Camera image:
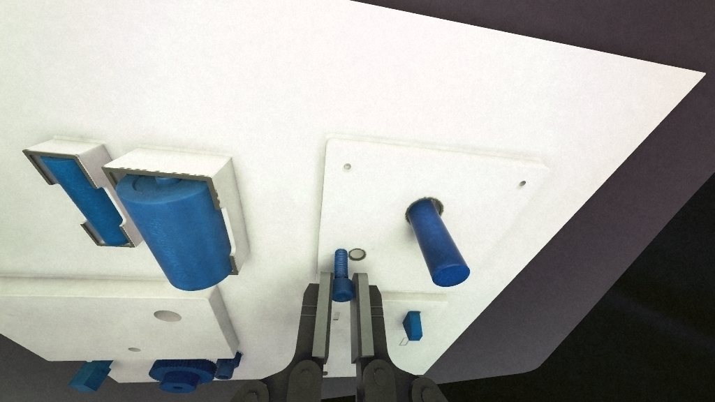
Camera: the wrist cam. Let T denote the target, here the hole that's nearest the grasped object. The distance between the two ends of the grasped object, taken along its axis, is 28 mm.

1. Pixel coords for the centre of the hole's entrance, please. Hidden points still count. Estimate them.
[356, 254]

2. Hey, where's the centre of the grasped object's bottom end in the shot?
[341, 252]

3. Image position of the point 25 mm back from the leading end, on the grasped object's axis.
[342, 291]

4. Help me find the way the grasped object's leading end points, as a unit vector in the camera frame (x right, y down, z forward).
[-0.07, -0.65, 0.75]

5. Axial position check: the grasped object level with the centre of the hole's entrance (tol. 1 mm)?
yes

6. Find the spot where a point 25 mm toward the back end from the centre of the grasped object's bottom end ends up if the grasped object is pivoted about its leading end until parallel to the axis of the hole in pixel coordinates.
[341, 290]

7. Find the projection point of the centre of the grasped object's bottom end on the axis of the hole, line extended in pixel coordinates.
[356, 255]

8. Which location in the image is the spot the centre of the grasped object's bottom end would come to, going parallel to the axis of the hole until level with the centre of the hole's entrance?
[341, 251]

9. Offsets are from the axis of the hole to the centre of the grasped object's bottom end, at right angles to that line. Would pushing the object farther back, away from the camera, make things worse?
No

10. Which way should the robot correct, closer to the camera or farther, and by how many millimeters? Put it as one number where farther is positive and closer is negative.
+3.7 mm

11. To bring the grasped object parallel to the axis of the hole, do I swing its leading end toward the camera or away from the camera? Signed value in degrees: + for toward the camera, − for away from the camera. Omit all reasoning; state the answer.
-4

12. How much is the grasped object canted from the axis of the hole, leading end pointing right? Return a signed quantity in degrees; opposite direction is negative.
0
